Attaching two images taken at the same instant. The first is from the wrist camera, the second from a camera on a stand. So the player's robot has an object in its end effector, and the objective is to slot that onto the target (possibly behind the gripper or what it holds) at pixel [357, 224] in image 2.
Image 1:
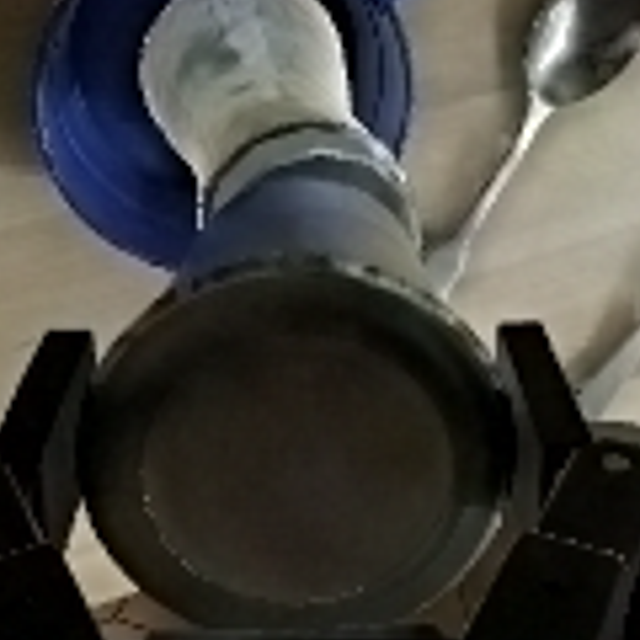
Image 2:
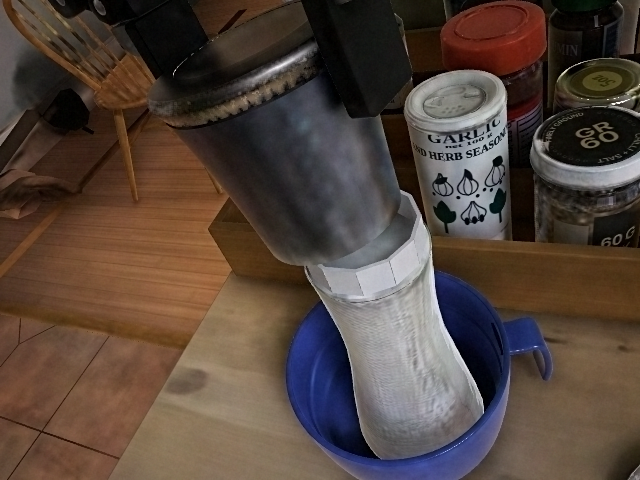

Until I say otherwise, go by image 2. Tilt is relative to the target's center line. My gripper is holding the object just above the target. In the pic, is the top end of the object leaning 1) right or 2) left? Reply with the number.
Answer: 2
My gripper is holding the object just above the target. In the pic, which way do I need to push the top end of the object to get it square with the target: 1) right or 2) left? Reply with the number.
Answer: 1
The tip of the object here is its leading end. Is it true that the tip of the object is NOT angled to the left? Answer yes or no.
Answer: yes
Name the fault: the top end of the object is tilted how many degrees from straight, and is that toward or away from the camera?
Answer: 8.9 degrees away from the camera
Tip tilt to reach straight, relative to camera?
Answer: 8.9° away from the camera.
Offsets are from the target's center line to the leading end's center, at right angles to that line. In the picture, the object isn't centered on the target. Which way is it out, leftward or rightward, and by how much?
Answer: Leftward, 7.1 mm
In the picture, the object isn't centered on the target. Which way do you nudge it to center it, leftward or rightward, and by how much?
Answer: Rightward, 7.1 mm
